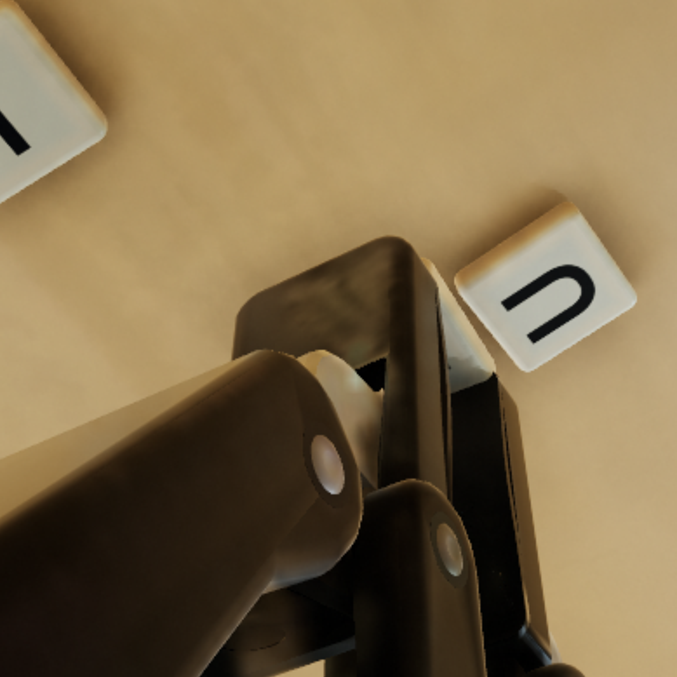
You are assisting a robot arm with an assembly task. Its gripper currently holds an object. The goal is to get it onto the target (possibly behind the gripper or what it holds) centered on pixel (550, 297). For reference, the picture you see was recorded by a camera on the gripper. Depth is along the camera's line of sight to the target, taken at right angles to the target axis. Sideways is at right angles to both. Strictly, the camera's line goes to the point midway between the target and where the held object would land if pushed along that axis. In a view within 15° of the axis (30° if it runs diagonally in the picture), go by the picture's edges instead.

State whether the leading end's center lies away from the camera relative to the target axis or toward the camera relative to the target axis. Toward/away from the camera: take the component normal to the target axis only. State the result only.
toward
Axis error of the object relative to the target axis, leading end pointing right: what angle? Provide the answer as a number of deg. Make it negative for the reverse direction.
14
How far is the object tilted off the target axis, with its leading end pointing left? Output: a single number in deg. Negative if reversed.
-14
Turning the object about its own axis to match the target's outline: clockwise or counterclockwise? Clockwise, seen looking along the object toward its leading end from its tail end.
counterclockwise
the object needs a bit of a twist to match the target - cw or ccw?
ccw
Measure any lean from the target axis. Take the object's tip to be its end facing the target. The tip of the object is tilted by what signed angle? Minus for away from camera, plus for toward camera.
+2°
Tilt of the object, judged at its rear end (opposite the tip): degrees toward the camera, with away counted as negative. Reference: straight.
-2°
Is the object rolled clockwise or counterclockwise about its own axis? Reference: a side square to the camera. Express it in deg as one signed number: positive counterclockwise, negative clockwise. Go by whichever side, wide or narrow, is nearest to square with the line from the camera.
30
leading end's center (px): (389, 336)
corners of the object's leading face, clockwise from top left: (277, 307), (427, 249), (499, 364), (356, 413)
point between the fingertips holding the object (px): (382, 348)
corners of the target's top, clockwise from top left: (454, 290), (578, 209), (643, 304), (525, 379)
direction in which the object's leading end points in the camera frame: [0.06, -0.67, 0.74]
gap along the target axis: 1.87 cm
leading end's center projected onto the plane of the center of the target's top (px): (362, 252)
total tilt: 14 degrees
